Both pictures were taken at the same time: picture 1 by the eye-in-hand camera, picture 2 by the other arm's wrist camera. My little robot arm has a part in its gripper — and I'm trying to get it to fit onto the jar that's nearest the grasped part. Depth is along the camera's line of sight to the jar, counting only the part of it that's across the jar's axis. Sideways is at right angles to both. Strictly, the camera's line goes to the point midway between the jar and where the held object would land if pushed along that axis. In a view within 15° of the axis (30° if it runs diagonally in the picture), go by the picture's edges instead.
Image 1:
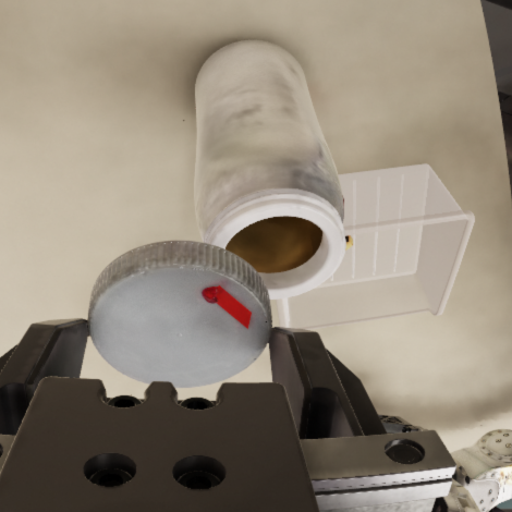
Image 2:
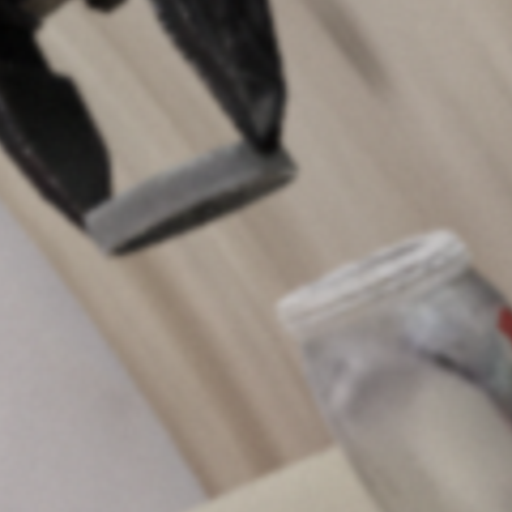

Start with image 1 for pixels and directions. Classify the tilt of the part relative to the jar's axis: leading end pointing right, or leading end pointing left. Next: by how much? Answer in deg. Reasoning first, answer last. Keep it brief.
Leading end at (180, 310)
10 mm back along its center line: (179, 336)
If it were straight, that would be at (179, 339)
The difference has a component of 0.4 px right
At about 3.7 px/mm, that's 0.4 / 3.7 = 0.1 mm
Its rear end leans asin(0.1 / 10) = 1° that way, so its leading end points left
So: 1° left

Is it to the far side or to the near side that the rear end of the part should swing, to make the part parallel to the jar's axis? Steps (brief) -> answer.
Leading end at (180, 310)
10 mm back along its center line: (179, 336)
If it were straight, that would be at (179, 339)
The difference has a component of 2.4 px to the near side
At about 2.21 px/mm, that's 2.4 / 2.21 = 1.1 mm
Its rear end leans asin(1.1 / 10) = 6° that way, so its leading end points to the far side
So: Far side

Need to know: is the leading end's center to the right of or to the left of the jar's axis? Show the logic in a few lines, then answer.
Leading end at (180, 310), jar at (276, 256)
Gap along the axis ≈ 23.5 mm
Pushed straight on, it lands at (181, 251)
Its miss has a component of 95.0 px left
Scale that way ≈ 3.21 px/mm
Offset = 95.0 / 3.21 = 29.6 mm
So: Left

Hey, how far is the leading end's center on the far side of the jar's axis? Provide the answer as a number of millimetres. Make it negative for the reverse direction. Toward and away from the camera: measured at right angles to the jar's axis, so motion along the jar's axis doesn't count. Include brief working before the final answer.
Image 1: leading end at (180, 310), jar at (276, 256)
Image 2: leading end at (202, 214), jar at (362, 266)
Let g be the gap along the axis, d the offset away from image 1's camera, and s the offset to the right in image 1
s ≈ -29.6 mm
In image 1 it looks 11.0 mm out along the axis: 0.72 g + 0.68 d + 0.08 s = 11.0
In image 2 it looks 24.6 mm out along the axis: 1.0 g - 0.07 d - 0.03 s = 24.6
Solving: g = 23.4 mm, d = -5.1 mm
So: -5.1
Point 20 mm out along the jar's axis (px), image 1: (283, 305)
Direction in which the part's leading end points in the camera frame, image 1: [-0.05, -0.60, 0.80]
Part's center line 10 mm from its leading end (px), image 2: (177, 176)
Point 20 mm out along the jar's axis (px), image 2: (307, 181)
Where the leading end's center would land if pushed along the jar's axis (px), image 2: (263, 305)

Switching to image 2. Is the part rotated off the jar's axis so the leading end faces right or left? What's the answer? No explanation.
Left

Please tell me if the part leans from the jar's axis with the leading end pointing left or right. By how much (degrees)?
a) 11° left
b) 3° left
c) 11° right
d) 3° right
b
